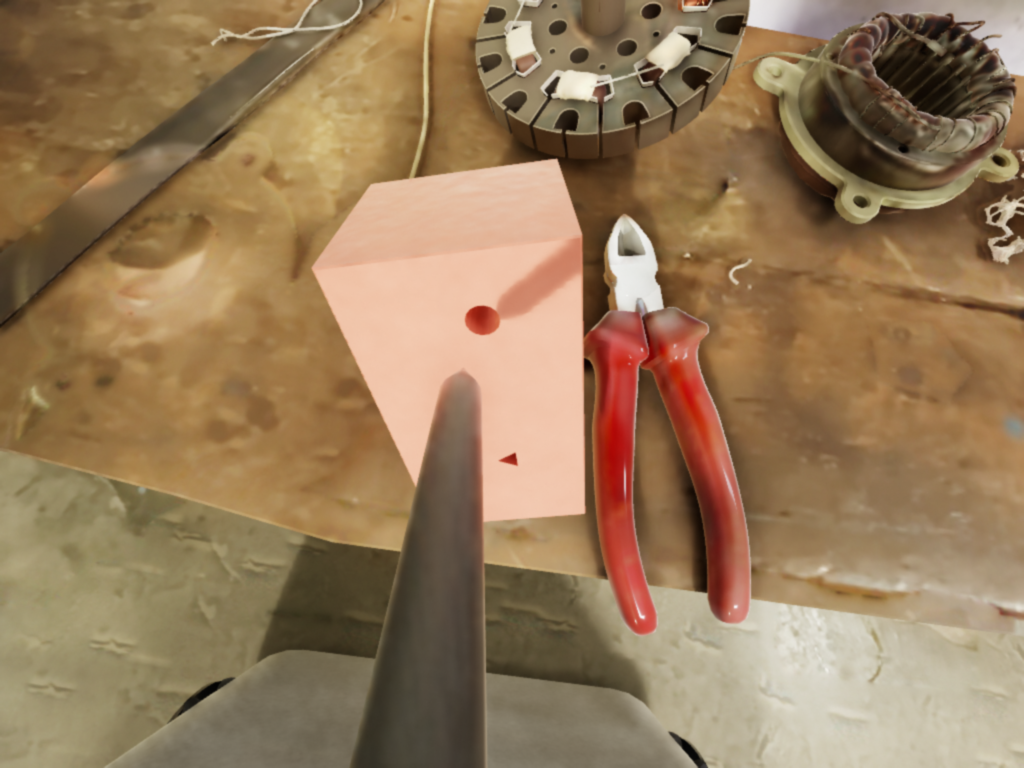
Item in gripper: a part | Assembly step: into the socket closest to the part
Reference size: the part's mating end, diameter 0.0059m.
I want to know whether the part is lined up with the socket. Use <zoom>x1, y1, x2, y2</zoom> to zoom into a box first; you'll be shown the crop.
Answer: <zoom>370, 200, 680, 510</zoom>
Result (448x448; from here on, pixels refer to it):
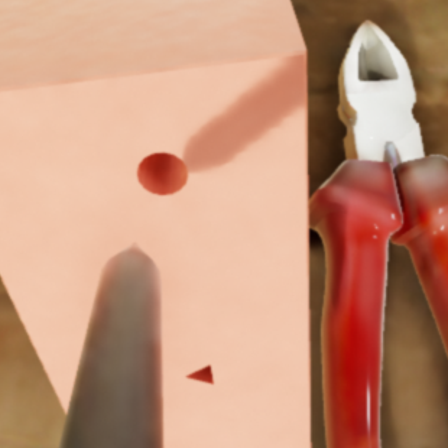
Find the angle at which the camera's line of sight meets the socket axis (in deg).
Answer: 34 degrees
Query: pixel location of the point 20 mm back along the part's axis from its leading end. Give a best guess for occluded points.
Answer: (127, 316)
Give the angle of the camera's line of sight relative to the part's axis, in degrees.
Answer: 18 degrees
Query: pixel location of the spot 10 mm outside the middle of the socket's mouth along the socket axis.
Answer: (159, 220)
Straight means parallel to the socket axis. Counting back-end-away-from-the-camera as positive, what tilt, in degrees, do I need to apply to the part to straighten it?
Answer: 22 degrees
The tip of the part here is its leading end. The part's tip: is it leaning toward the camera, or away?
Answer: away
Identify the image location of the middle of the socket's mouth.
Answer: (162, 174)
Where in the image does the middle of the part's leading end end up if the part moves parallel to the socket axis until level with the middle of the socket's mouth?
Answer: (142, 167)
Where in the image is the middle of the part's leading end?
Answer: (134, 241)
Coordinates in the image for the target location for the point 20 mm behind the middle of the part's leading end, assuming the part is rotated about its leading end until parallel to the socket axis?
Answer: (119, 383)
